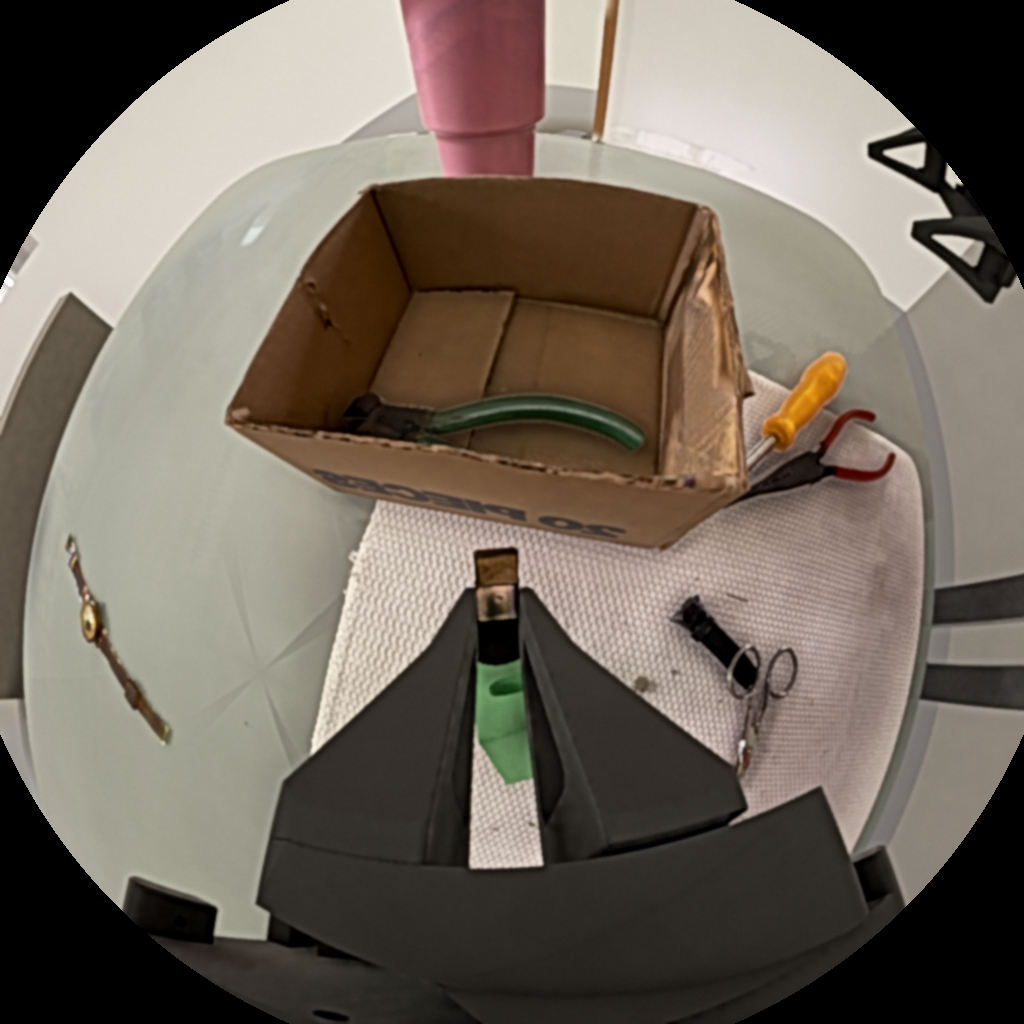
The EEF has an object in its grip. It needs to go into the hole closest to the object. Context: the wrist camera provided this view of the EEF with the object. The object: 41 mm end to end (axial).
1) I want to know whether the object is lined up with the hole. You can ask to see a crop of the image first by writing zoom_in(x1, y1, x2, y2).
zoom_in(350, 500, 610, 760)
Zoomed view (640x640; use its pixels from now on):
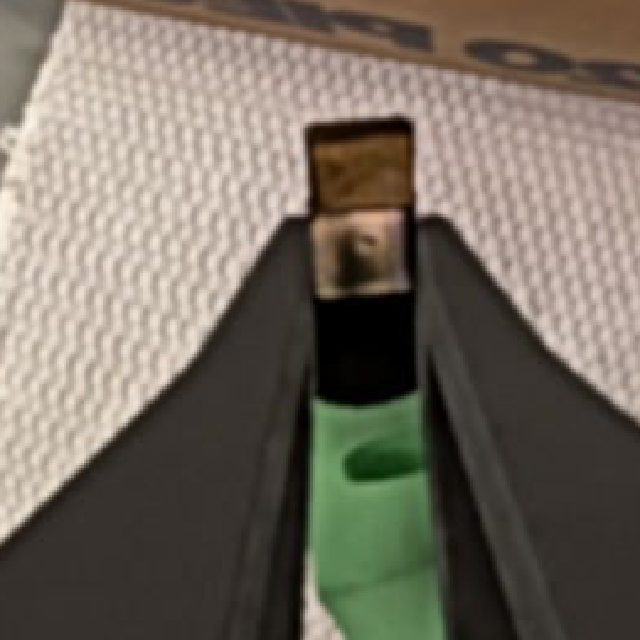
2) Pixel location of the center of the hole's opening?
[427, 446]
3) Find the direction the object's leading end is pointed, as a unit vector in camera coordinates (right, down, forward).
[0.01, 0.92, 0.39]
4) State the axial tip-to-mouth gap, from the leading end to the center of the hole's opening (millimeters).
5.9 mm
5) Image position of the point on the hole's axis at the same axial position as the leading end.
[415, 415]
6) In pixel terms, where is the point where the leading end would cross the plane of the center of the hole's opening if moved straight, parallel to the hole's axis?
[382, 429]
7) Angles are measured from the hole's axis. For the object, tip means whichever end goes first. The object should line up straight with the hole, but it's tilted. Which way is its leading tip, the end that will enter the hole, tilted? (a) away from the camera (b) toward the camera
a
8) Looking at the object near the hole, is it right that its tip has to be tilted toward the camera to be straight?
Yes
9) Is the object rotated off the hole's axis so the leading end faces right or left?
Left
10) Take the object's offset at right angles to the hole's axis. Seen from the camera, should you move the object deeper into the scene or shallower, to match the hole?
Shallower
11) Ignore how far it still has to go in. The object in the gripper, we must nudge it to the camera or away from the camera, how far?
To the camera, 6.1 mm.
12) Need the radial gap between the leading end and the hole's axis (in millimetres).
7.6 mm
